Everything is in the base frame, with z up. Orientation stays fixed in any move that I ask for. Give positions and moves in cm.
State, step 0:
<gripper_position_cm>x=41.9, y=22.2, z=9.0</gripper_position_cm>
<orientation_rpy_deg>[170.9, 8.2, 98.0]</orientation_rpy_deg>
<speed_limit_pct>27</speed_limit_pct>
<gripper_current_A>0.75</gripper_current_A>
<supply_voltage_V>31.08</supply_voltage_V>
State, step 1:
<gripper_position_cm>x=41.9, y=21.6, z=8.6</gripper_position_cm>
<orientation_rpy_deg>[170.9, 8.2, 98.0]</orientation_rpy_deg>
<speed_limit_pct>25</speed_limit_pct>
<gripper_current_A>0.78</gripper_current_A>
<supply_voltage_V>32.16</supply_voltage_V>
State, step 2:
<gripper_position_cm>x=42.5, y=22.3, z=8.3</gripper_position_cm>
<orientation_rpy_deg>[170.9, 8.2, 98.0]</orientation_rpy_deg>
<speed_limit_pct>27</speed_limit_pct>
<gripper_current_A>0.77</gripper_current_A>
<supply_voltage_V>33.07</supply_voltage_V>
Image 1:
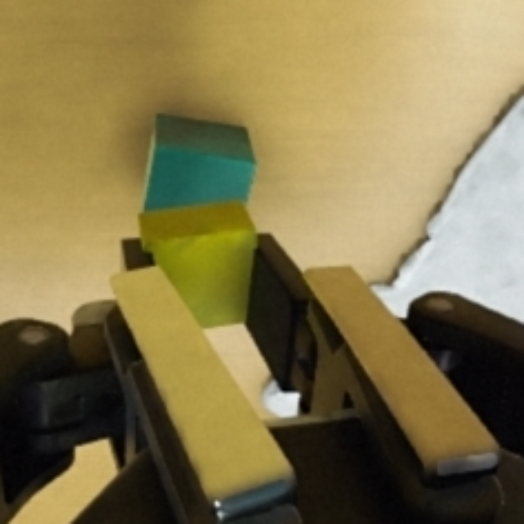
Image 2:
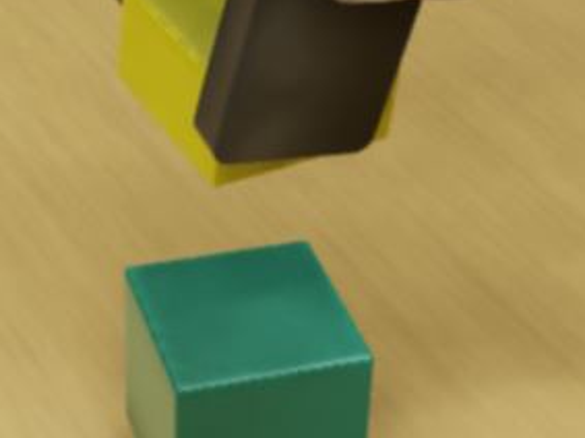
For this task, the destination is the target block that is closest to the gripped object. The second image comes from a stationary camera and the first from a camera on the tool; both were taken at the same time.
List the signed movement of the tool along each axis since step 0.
x=0.6, y=0.1, z=-0.7

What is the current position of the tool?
x=42.5, y=22.3, z=8.3

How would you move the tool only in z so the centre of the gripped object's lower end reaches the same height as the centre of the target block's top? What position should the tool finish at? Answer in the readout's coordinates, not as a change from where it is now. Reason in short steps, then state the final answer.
Now at x=42.5, y=22.3, z=8.3
Move by x=0.0, y=0.0, z=-3.1
x: 42.5 + 0.0 = 42.5
y: 22.3 + 0.0 = 22.3
z: 8.3 - 3.1 = 5.2
So: x=42.5, y=22.3, z=5.2

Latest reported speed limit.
27%

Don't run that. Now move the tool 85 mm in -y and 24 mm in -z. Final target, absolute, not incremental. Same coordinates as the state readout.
x=42.5, y=13.8, z=5.9
